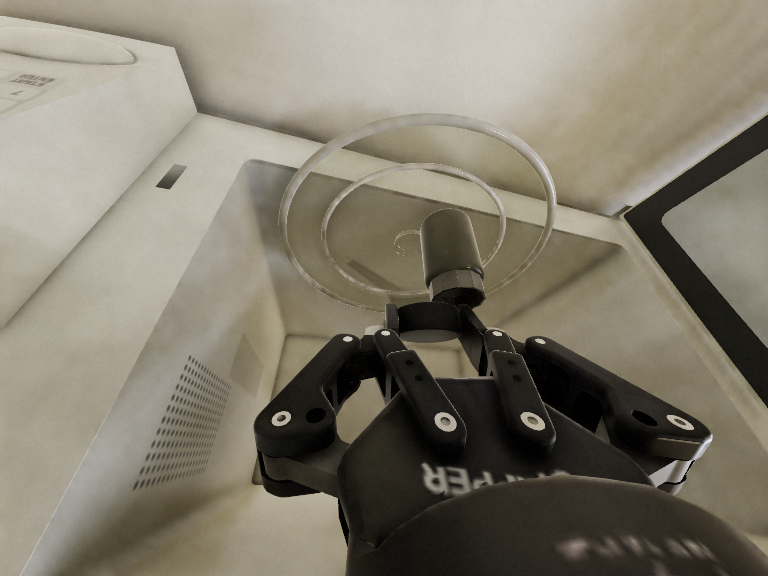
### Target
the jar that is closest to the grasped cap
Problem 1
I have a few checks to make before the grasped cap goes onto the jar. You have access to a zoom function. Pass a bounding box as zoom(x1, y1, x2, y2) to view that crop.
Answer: zoom(320, 180, 550, 410)
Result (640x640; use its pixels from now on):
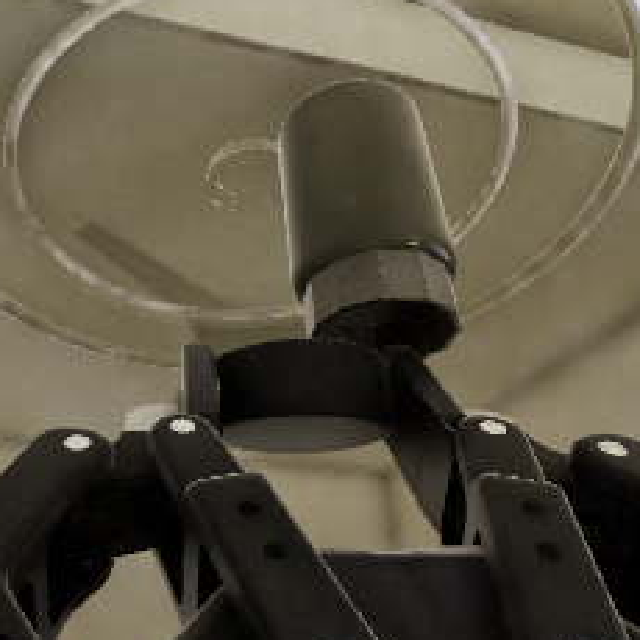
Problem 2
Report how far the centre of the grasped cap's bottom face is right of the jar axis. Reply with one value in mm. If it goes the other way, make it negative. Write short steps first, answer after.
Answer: Leading end at (295, 366), jar at (383, 336)
Gap along the axis ≈ 8.2 mm
Pushed straight on, it lands at (292, 337)
Its miss has a component of 90.6 px left
Scale that way ≈ 4.12 px/mm
Offset = 90.6 / 4.12 = 22.0 mm
Final answer: -22.0
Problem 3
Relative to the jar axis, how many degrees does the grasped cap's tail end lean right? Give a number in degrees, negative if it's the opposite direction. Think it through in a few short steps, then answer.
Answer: Leading end at (295, 366)
10 mm back along its center line: (297, 407)
If it were straight, that would be at (299, 404)
The difference has a component of 2.1 px left
At about 4.28 px/mm, that's 2.1 / 4.28 = 0.5 mm
Its tail end leans asin(0.5 / 10) = 3° that way, so its leading end points right
Final answer: -3
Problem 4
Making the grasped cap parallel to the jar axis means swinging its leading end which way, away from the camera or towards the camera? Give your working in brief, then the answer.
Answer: Leading end at (295, 366)
10 mm back along its center line: (297, 407)
If it were straight, that would be at (299, 404)
The difference has a component of 2.7 px away from the camera
At about 1.76 px/mm, that's 2.7 / 1.76 = 1.5 mm
Its tail end leans asin(1.5 / 10) = 9° that way, so its leading end points towards the camera
Final answer: Away
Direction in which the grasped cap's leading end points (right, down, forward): [0.01, -0.92, 0.40]
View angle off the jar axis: 62°
